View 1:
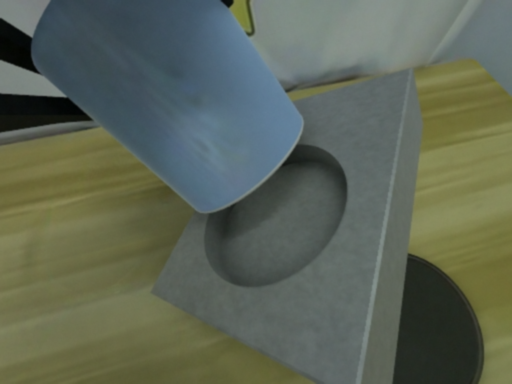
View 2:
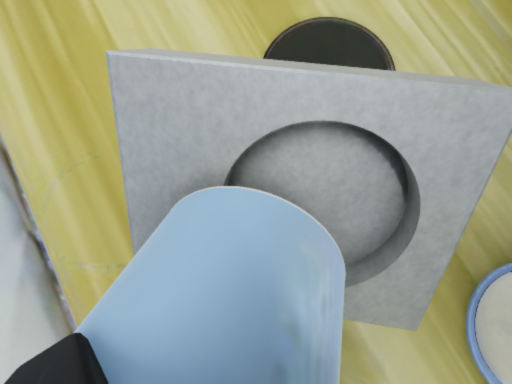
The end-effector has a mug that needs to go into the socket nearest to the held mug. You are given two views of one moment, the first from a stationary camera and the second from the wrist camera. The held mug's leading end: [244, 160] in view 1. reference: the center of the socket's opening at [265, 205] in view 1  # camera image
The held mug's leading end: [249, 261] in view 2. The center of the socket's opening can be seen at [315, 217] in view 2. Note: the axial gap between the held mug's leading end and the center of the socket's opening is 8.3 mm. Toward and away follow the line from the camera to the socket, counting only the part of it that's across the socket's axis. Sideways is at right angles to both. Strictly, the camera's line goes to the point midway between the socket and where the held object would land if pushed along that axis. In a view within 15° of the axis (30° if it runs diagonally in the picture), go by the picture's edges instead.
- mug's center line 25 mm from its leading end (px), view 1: [216, 127]
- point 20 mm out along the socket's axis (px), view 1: [243, 182]
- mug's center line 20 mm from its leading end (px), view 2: [234, 300]
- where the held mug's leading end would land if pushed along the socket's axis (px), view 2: [252, 249]
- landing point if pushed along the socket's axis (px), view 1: [252, 168]

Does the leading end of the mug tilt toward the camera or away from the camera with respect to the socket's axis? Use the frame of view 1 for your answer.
toward

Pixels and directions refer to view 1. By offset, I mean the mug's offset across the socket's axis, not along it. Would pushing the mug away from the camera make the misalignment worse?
Yes

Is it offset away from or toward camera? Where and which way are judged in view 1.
Away
